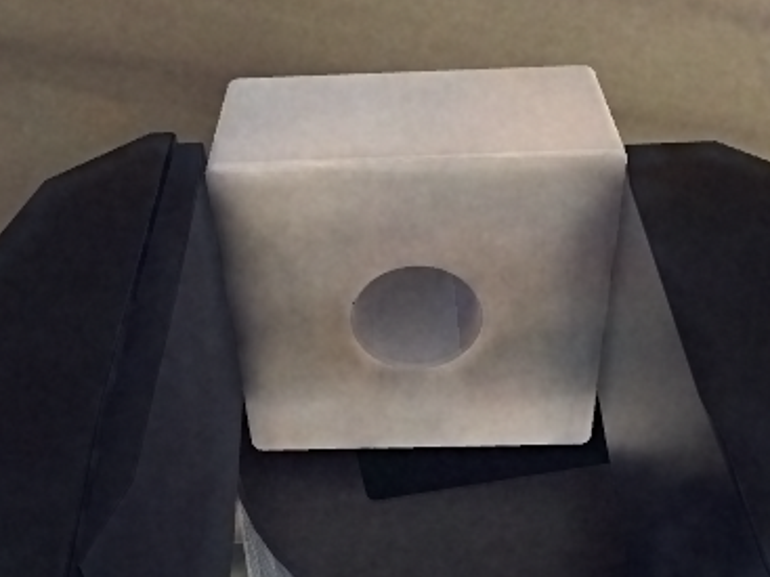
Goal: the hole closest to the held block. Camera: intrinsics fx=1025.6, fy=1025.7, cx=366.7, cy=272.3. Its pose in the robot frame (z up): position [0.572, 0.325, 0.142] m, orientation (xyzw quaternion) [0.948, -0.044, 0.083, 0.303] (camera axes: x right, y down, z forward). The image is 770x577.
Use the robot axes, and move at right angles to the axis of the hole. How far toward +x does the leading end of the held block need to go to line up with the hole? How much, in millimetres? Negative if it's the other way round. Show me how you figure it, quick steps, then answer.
Move to the right ≈ 9.0 mm, along [0.96, 0.00, 0.28]
Move away from the viewer ≈ 2.5 mm, along [0.28, 0.00, -0.96]
x: 9.0 × 0.96 + 2.5 × 0.28 = 9.3 mm
So: 9.3
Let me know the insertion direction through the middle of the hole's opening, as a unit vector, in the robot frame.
[0.00, -1.00, 0.00]
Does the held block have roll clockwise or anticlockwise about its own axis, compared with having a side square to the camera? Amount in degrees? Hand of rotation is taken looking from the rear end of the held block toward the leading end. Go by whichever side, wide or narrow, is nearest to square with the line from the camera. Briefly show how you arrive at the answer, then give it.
Across its leading end, its midline runs from [259, 395] to [577, 388]
Square to the camera, that would run from [260, 392] to [578, 390]
So it's rolled about 1° anticlockwise
So: 1° anticlockwise
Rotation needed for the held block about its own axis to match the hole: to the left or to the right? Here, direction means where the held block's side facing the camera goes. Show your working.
Across its leading end, its midline runs from [259, 395] to [577, 388]
Matched to the hole, that would run from [259, 415] to [570, 368]
So it's rolled about 11° to the left
So: Right
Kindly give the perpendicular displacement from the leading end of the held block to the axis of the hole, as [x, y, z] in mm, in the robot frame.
[9.4, 0.0, 0.1]
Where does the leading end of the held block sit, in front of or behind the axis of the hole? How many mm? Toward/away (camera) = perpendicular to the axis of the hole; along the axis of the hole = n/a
2.5 mm in front
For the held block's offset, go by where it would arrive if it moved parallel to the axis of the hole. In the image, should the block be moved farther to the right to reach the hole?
Yes
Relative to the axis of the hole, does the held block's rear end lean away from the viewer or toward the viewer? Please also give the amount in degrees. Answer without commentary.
1° toward
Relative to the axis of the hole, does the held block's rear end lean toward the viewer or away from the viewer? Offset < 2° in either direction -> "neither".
neither
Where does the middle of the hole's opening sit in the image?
[513, 411]
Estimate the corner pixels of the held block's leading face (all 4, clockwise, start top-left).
[266, 342], [565, 336], [591, 447], [251, 454]
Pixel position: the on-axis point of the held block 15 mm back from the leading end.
[416, 261]
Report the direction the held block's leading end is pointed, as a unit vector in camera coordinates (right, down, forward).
[0.04, 0.81, 0.59]
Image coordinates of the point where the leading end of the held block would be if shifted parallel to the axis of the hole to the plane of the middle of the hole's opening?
[418, 425]
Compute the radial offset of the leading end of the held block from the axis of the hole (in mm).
9.4
